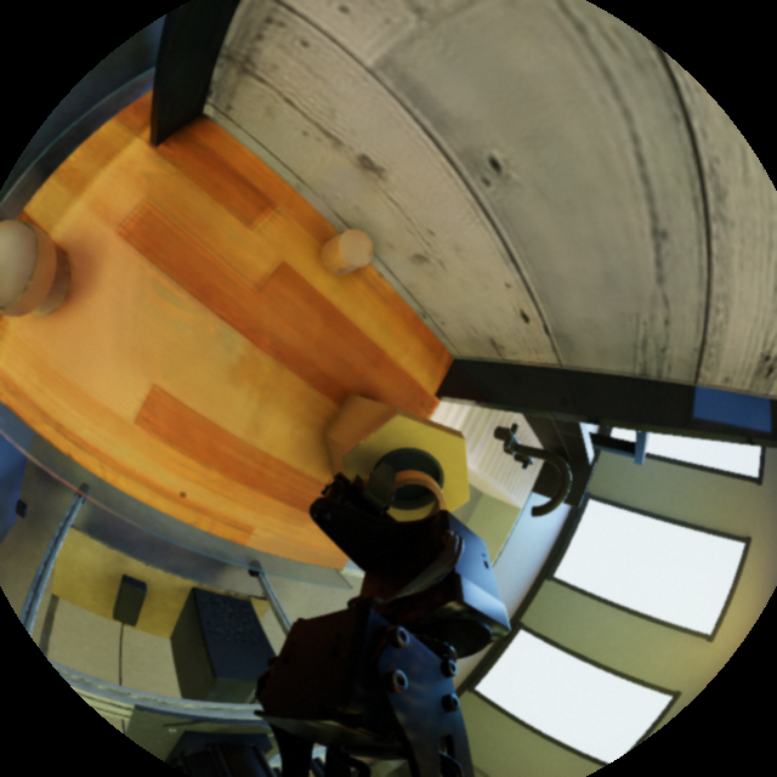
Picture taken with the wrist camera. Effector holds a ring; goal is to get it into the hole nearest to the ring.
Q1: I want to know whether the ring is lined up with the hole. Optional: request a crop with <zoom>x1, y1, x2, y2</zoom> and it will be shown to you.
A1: <zoom>360, 440, 490, 570</zoom>
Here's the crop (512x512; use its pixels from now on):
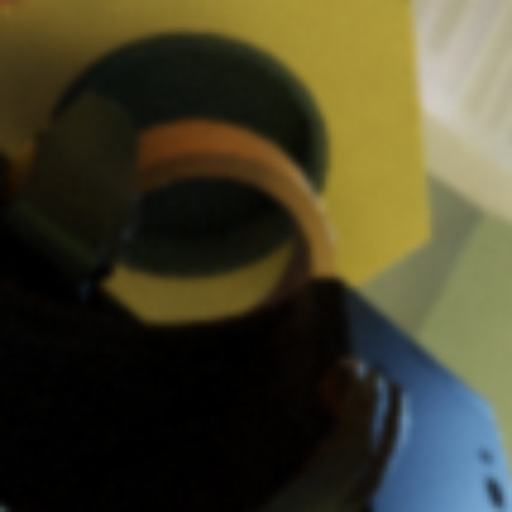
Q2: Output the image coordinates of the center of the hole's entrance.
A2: [186, 162]
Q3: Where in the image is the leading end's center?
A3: [191, 238]
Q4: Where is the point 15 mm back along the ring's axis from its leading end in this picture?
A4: [202, 278]
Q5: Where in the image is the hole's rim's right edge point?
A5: [315, 158]
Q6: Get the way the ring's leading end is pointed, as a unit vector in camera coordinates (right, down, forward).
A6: [-0.03, -0.04, 1.00]
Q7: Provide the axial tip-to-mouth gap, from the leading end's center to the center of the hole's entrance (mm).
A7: 9.5 mm
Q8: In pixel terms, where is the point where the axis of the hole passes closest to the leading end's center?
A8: [186, 191]
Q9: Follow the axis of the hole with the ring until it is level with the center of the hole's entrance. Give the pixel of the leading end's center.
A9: [191, 208]
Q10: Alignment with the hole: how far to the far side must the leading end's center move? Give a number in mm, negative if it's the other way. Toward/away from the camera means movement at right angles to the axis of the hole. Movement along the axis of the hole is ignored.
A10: -8.8
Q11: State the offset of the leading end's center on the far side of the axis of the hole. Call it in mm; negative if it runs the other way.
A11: 8.8
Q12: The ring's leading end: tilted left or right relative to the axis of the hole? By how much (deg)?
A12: left, 5°
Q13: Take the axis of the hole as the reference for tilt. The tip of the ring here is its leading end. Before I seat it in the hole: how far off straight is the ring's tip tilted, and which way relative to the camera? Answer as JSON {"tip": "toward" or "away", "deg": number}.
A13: {"tip": "away", "deg": 9}
